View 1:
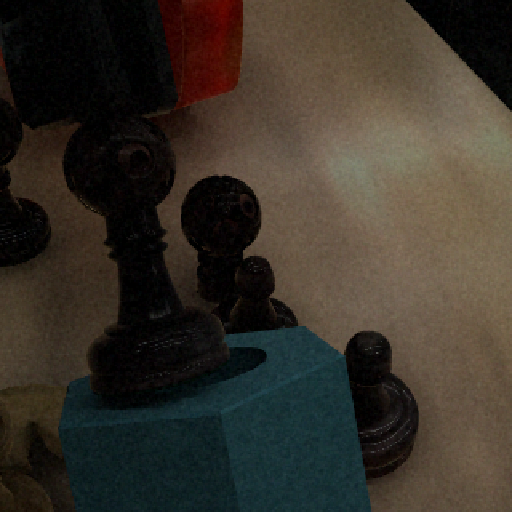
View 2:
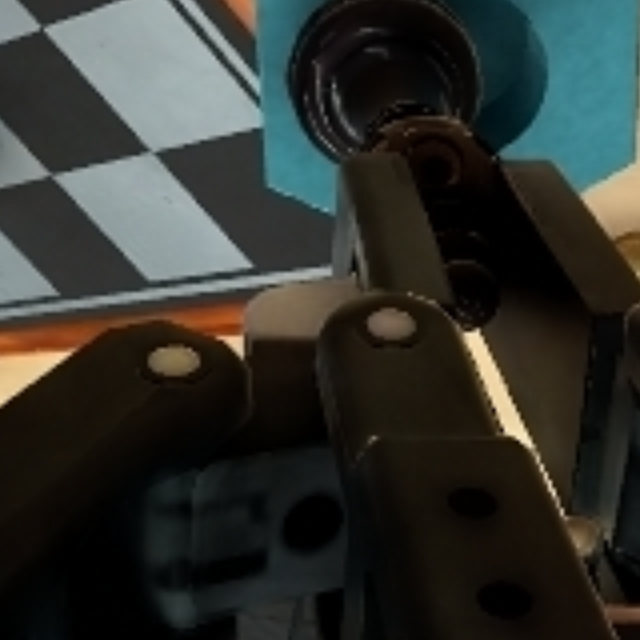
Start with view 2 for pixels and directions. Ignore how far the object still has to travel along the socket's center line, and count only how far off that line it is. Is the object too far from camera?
No

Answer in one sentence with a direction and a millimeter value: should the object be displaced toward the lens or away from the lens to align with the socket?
It should be displaced 5.7 mm away from the lens.

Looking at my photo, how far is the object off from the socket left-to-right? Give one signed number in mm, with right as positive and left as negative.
-9.5 mm

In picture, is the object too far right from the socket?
No

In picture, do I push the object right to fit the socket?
Yes

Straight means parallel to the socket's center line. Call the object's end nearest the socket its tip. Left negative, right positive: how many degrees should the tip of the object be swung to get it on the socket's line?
2°

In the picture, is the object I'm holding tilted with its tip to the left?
Yes

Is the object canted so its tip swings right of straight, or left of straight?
Left
